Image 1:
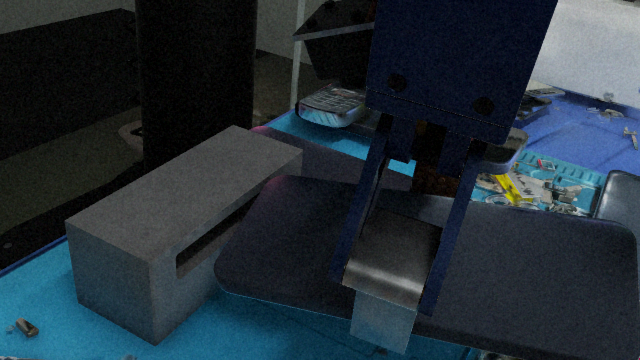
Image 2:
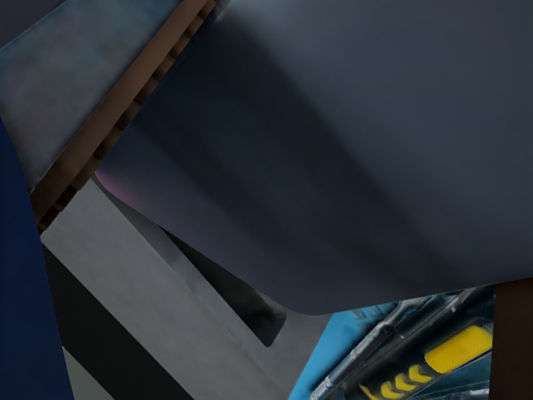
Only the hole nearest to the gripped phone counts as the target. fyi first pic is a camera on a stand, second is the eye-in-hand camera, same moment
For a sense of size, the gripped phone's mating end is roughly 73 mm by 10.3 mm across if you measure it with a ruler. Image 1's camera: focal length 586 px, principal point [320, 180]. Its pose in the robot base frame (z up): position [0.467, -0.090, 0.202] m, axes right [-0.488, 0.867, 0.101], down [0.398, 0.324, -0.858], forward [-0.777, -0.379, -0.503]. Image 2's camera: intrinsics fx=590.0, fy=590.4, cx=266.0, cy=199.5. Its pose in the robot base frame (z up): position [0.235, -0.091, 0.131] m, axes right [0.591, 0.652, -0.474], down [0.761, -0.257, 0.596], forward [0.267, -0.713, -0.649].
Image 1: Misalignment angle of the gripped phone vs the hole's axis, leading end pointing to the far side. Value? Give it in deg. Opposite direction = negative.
0

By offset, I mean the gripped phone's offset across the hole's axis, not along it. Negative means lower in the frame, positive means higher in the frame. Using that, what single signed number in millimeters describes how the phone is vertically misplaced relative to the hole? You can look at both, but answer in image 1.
+2.6 mm

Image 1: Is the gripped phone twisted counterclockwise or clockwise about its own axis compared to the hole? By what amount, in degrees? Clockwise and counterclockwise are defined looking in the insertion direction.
Counterclockwise, 12°

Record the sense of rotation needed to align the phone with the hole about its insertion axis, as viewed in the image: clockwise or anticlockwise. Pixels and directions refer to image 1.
clockwise

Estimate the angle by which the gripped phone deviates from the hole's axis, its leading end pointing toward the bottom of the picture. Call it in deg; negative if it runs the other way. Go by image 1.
12

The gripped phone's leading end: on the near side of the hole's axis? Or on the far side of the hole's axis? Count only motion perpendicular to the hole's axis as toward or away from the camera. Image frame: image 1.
Near side

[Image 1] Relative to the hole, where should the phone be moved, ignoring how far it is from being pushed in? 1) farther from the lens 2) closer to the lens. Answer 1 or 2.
1

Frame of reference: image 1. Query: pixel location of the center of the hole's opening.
[230, 226]

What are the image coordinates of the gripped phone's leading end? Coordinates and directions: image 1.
[243, 226]

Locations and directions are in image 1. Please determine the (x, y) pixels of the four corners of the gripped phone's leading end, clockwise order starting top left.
[268, 177], [271, 192], [215, 282], [209, 267]

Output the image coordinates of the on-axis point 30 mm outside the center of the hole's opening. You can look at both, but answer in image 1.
[283, 249]

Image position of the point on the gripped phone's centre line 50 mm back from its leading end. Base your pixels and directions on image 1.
[343, 244]

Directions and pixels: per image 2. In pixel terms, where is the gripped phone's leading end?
[207, 238]

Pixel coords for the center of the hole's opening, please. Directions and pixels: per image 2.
[199, 239]

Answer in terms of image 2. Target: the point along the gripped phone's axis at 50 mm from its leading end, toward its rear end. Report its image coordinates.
[304, 187]

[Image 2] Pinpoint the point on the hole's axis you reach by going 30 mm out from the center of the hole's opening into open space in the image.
[267, 214]

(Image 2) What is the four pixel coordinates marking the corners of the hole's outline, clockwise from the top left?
[91, 149], [125, 120], [290, 313], [268, 350]

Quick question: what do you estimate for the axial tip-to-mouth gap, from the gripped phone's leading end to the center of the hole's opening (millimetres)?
7.1 mm

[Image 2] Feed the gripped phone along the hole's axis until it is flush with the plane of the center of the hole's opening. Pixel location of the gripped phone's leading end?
[192, 244]

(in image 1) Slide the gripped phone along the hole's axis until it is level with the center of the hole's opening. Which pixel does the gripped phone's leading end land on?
[231, 221]
